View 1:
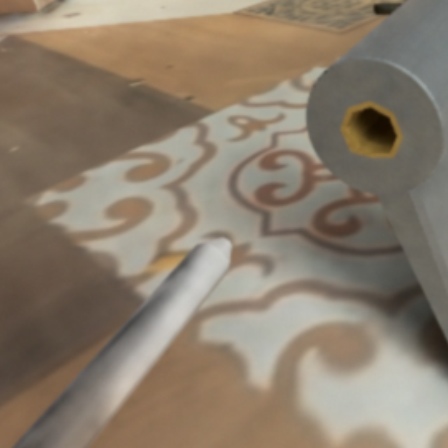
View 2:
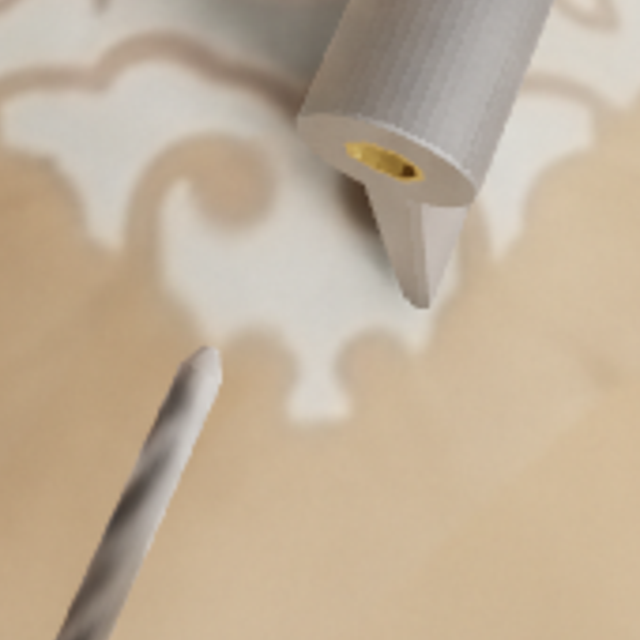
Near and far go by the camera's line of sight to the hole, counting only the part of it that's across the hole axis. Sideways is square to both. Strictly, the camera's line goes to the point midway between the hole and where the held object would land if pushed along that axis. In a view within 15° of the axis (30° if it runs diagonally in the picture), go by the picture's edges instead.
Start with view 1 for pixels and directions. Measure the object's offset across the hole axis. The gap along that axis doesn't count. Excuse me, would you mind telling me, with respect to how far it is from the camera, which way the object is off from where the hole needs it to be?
Too far from the camera

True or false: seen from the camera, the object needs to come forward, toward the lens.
True

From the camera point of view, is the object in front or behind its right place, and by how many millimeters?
Behind, 9 mm

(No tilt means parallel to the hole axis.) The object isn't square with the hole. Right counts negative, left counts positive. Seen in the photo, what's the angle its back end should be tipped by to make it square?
2°

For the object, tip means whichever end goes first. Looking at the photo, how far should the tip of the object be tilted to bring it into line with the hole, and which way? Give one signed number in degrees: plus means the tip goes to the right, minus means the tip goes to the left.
2°

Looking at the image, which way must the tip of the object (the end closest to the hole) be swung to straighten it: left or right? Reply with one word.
right

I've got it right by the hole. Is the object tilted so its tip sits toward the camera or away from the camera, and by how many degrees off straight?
Tip toward the camera, 2°

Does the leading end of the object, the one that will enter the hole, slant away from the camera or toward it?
toward

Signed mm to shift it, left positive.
-5 mm

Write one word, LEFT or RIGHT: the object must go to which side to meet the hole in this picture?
RIGHT
